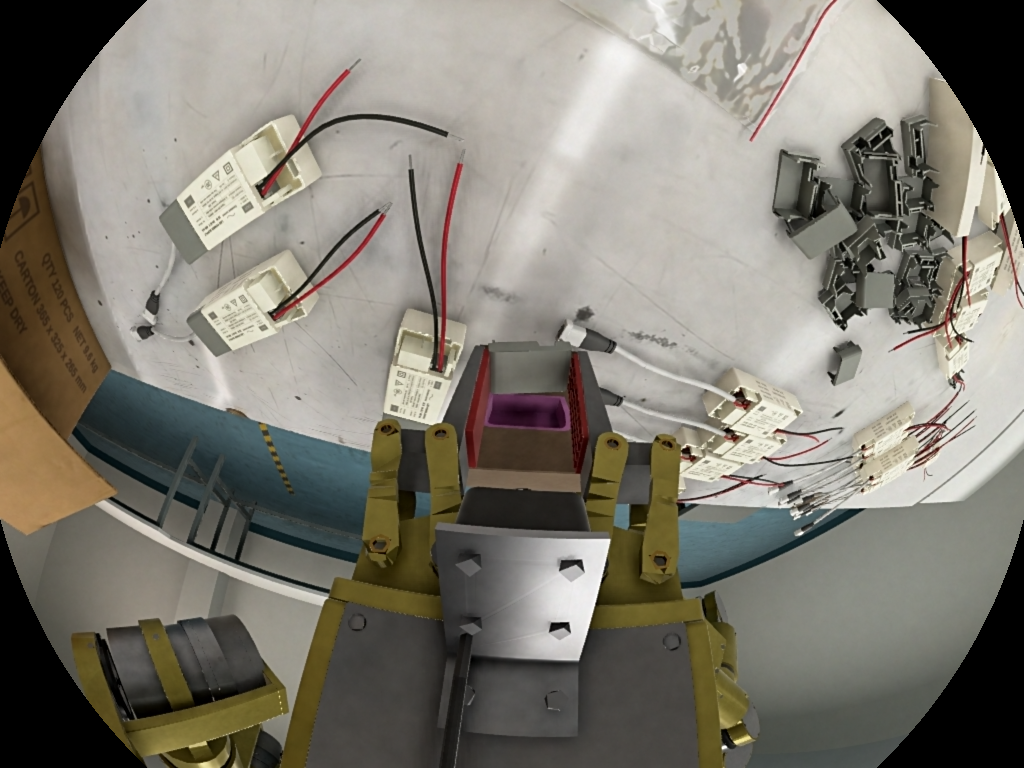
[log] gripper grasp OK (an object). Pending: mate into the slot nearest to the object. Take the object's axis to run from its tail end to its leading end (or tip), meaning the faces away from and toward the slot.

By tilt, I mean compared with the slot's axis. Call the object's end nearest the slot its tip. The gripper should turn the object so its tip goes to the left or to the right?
So the tip goes to the left.
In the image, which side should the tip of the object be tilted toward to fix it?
Left
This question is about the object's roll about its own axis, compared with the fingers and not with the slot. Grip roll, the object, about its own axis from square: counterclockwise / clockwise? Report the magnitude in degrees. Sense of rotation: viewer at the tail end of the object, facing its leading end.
Counterclockwise, 8 deg
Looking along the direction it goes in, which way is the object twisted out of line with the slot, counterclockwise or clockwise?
It's twisted 5° counterclockwise out of line.
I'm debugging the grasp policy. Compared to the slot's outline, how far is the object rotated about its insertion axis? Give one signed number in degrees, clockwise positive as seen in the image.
-5°
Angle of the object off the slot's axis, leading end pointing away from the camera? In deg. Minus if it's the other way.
-11
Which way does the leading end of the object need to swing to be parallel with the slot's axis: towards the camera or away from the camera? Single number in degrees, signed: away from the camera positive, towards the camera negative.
+11
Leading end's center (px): (527, 383)
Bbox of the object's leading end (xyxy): [489, 373, 566, 394]
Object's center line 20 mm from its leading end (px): (529, 350)
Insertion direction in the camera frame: [-0.07, 0.67, 0.74]
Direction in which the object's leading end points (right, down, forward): [-0.02, 0.81, 0.59]
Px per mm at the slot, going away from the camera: 1.4
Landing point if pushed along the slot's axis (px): (523, 410)
